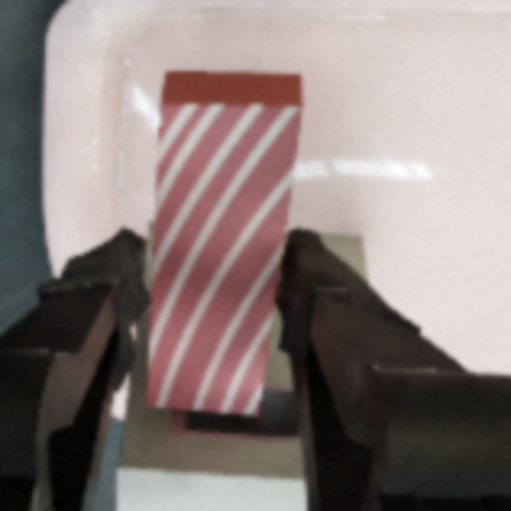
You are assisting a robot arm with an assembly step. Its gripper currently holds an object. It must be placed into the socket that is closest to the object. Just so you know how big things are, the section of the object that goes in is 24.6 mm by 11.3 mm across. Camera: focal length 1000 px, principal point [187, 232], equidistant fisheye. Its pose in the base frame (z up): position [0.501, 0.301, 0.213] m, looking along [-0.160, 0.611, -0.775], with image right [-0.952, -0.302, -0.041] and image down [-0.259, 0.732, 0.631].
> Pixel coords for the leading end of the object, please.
[203, 393]

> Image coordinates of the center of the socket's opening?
[246, 411]

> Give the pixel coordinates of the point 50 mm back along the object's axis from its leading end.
[218, 210]

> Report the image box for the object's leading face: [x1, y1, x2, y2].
[146, 371, 259, 416]

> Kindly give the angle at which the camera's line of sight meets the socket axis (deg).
41°

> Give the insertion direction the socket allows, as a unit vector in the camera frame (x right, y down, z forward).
[-0.05, 0.77, 0.63]

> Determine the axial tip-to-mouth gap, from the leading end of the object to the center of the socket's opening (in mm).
2.2 mm

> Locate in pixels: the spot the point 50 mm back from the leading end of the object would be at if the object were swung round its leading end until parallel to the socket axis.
[219, 216]

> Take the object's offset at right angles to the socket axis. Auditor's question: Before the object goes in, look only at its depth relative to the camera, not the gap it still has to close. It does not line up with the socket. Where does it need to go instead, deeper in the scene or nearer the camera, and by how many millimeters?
Nearer the camera, 1.8 mm

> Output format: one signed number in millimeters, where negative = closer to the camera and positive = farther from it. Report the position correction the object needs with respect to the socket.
-1.8

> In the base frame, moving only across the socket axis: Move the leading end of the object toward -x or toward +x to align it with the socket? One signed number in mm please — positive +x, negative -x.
-9.4

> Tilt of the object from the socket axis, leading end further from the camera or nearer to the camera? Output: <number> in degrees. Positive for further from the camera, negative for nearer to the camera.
-2

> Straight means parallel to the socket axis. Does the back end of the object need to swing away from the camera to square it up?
No

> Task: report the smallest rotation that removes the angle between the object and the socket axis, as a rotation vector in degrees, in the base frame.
[-2, -1, 0]

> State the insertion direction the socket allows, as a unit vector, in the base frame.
[-0.26, 0.97, 0.00]

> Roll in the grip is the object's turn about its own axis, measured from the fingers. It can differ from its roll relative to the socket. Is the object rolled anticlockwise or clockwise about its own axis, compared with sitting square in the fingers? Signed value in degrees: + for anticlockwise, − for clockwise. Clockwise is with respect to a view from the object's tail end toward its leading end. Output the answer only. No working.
-2

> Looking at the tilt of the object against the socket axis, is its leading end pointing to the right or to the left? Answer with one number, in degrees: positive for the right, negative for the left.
0
